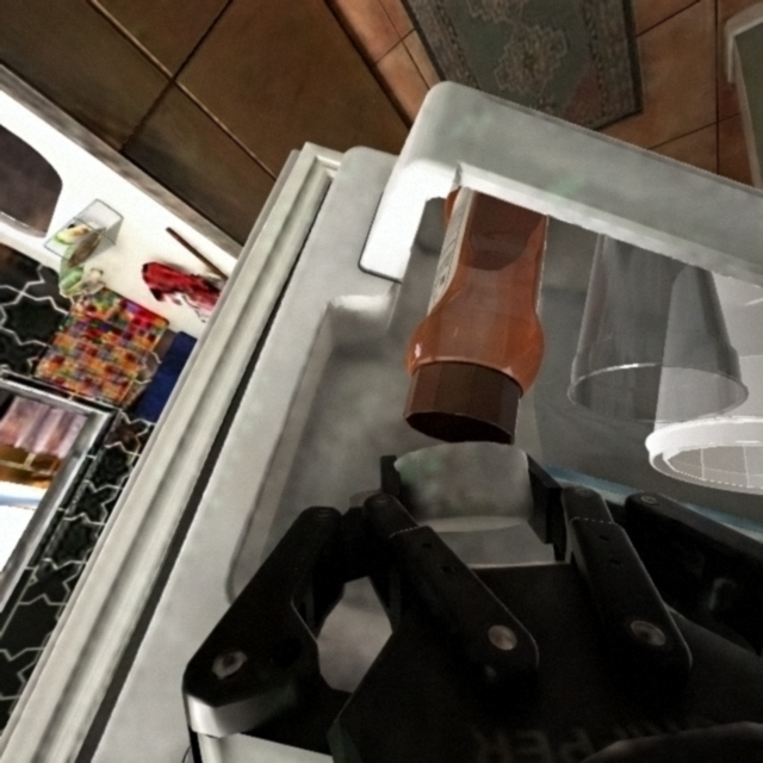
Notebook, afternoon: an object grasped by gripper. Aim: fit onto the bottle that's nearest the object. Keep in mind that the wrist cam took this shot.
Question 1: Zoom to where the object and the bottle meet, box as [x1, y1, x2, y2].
[340, 330, 570, 560]
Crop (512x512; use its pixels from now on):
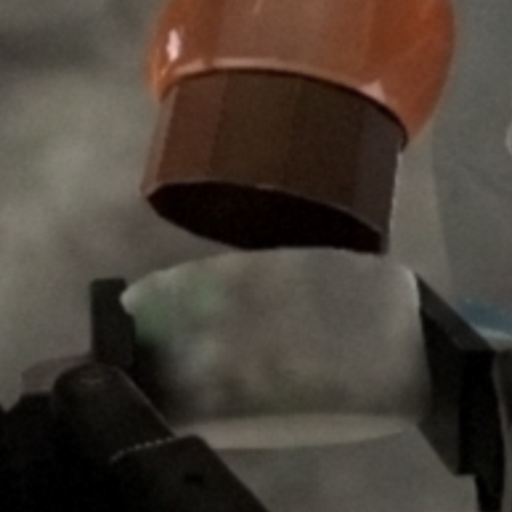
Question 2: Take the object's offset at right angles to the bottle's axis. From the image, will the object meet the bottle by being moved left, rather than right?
Yes
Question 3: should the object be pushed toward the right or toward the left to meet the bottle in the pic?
toward the left
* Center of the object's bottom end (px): [262, 296]
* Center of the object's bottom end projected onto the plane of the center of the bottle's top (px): [274, 231]
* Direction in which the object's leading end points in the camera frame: [-0.02, -0.87, 0.49]
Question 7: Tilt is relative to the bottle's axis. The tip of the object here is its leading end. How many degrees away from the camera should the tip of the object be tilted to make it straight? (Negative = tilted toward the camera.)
-6°
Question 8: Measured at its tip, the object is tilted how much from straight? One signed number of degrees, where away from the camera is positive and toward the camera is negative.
+6°
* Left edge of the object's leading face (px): [118, 304]
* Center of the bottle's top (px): [259, 225]
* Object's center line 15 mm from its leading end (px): [273, 378]
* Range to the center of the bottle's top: 15.8 cm
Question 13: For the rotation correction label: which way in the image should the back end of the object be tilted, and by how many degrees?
Left, 16°
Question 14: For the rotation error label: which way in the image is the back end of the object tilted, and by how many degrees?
Right, 16°
